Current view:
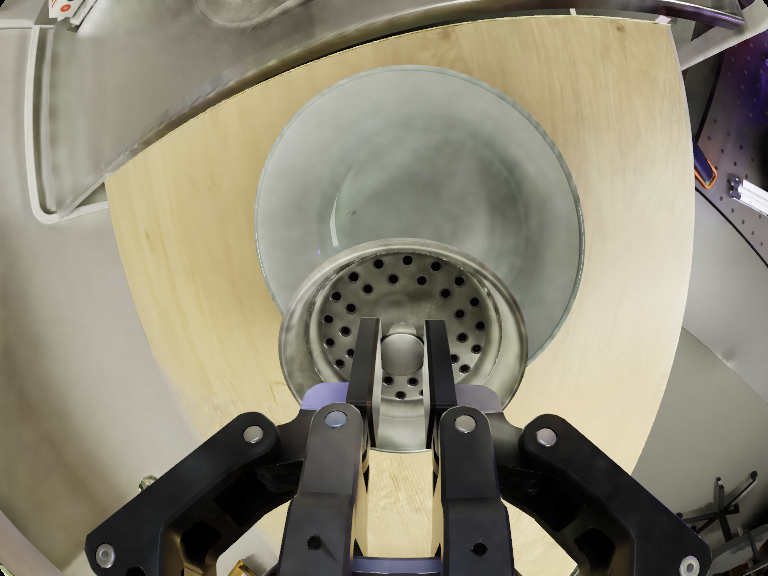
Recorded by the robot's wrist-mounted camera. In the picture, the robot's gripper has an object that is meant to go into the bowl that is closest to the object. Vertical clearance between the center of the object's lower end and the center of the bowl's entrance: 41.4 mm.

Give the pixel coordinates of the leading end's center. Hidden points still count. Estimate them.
(403, 334)
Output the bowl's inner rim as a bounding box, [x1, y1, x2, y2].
[256, 69, 580, 397]
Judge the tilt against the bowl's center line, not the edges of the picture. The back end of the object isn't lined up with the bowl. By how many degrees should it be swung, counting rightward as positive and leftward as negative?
-16°
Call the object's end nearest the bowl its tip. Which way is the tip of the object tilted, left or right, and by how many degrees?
Left, 16 degrees
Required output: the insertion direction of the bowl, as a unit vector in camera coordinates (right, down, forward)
[0.33, -0.34, 0.88]
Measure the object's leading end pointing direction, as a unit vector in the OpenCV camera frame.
[0.07, -0.35, 0.93]
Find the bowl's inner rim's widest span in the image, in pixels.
336
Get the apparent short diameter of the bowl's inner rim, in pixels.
313
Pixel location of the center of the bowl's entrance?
(396, 250)
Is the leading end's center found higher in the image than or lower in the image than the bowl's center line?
Lower
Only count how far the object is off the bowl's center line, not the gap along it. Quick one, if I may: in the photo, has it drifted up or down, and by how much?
Down, 20.3 mm
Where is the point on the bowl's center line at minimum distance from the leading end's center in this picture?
(362, 278)
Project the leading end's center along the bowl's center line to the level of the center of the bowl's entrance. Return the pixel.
(427, 294)
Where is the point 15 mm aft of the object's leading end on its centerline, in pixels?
(403, 355)
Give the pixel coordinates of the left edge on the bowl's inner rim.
(256, 240)
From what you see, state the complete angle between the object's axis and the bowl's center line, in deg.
16
